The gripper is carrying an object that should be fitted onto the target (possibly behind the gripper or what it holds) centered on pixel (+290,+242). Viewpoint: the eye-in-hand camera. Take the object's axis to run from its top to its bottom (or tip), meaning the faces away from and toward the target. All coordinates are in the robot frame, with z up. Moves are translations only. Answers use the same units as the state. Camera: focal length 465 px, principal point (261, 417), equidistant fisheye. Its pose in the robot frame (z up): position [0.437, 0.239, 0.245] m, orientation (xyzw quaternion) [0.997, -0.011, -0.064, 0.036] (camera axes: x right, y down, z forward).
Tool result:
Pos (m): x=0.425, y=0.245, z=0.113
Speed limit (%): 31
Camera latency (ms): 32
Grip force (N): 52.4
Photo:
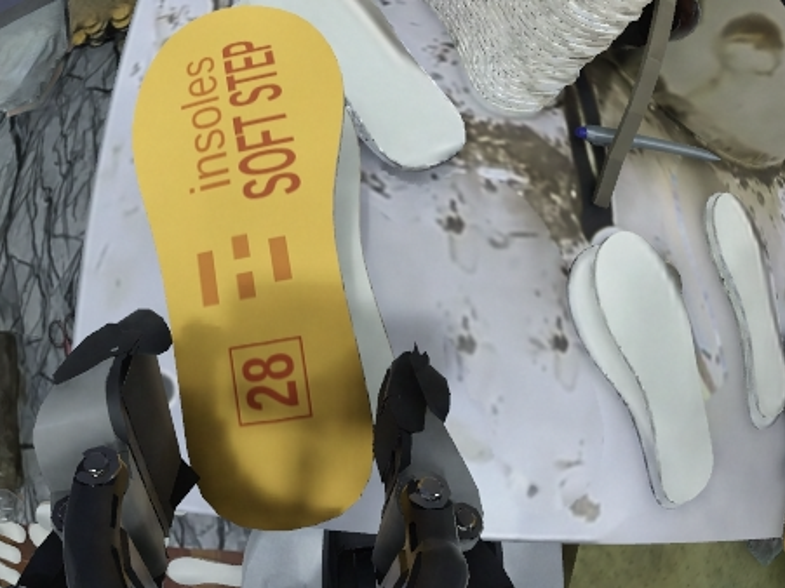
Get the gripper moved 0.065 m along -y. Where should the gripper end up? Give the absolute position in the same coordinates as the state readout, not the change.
x=0.425, y=0.180, z=0.113
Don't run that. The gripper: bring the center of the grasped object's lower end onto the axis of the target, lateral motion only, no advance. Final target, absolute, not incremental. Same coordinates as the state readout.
x=0.438, y=0.252, z=0.113
